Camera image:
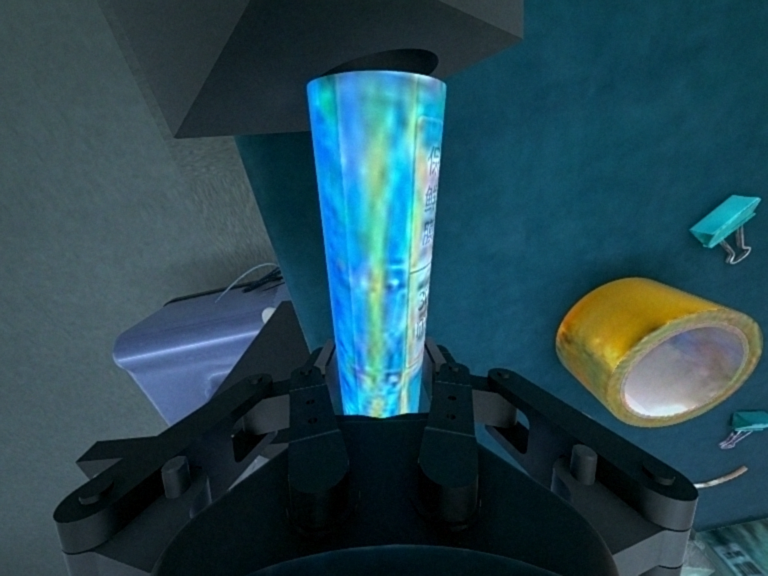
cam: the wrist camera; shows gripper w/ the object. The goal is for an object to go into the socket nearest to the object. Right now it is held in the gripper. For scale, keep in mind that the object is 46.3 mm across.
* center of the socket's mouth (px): [372, 82]
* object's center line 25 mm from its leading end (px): [377, 169]
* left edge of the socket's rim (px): [310, 98]
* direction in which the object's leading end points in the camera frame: [0.00, -0.89, -0.46]
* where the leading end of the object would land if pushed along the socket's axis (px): [374, 72]

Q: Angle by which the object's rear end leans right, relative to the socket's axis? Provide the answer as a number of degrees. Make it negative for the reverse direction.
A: -12

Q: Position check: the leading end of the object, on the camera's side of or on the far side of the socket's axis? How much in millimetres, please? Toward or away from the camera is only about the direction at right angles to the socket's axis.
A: 9.0 mm to the camera's side

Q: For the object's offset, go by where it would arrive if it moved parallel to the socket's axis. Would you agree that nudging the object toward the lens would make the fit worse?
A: Yes

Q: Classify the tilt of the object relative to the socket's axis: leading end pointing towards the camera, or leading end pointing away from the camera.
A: towards

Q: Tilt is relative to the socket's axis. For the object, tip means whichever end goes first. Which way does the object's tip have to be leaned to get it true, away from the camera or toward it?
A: Away
